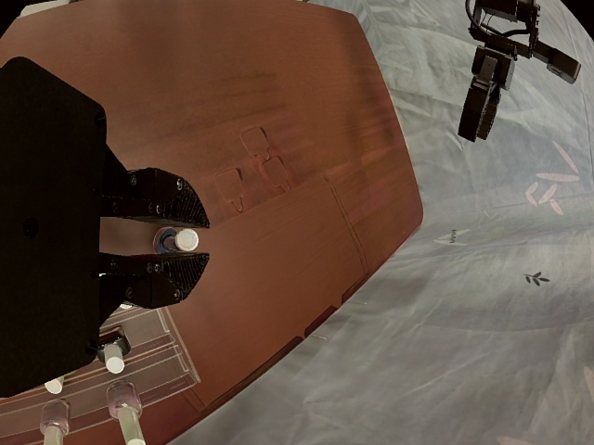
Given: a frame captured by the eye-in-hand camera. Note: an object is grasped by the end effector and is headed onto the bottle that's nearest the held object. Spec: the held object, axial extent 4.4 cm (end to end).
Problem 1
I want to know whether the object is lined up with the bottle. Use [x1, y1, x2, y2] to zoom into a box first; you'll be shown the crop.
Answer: [160, 190, 260, 290]
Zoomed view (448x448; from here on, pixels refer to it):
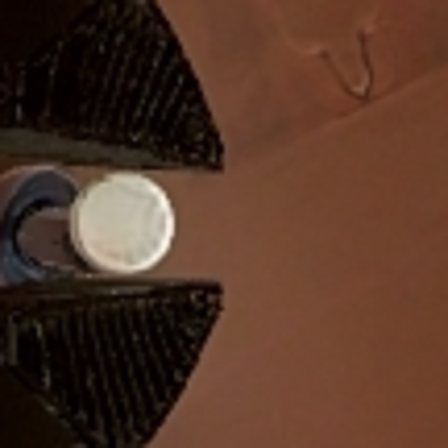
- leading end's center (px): (116, 224)
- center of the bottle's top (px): (92, 242)
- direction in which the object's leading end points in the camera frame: [-0.42, 0.06, 0.91]
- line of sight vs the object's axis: 2°
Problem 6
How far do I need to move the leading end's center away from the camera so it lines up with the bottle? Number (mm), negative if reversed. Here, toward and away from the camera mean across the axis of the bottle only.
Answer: 2.6
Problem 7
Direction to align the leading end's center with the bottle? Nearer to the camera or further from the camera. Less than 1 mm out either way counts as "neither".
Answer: further
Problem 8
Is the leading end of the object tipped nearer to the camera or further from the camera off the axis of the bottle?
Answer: further
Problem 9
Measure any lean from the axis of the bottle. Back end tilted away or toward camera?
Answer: toward
